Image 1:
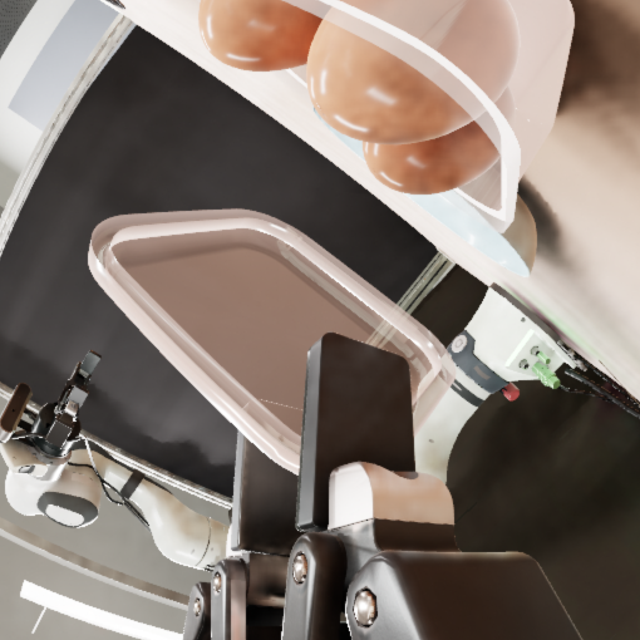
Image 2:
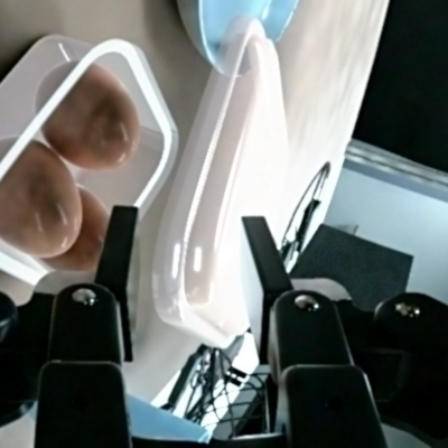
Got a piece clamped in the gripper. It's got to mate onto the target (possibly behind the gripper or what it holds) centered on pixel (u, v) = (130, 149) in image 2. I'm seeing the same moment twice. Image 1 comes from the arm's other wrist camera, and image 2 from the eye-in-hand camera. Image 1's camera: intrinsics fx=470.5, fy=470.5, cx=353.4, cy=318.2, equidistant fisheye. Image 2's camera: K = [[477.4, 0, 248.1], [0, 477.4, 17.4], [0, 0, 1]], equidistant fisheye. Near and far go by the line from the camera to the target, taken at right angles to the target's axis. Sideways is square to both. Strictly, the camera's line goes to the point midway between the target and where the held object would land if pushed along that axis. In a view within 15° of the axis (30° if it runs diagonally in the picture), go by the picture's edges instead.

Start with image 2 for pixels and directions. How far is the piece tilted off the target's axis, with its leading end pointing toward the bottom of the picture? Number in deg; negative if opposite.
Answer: 15
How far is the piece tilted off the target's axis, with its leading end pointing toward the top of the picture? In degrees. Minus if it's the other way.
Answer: -15
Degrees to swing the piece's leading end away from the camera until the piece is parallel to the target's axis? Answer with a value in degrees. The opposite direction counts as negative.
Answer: 3
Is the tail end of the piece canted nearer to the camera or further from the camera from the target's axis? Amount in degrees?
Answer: further, 3°
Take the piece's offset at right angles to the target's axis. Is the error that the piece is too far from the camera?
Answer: No
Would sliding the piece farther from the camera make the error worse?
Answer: No
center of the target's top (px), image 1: (382, 181)
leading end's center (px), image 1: (295, 301)
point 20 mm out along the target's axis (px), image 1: (340, 234)
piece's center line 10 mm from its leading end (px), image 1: (281, 326)
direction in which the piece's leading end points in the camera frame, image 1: [0.50, -0.76, -0.41]
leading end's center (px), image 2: (227, 196)
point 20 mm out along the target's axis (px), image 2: (172, 170)
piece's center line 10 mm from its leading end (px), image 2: (256, 201)
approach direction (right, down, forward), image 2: [-0.89, -0.27, 0.38]
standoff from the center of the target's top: 43.9 mm
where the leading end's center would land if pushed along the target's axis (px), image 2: (127, 148)
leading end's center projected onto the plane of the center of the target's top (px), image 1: (386, 184)
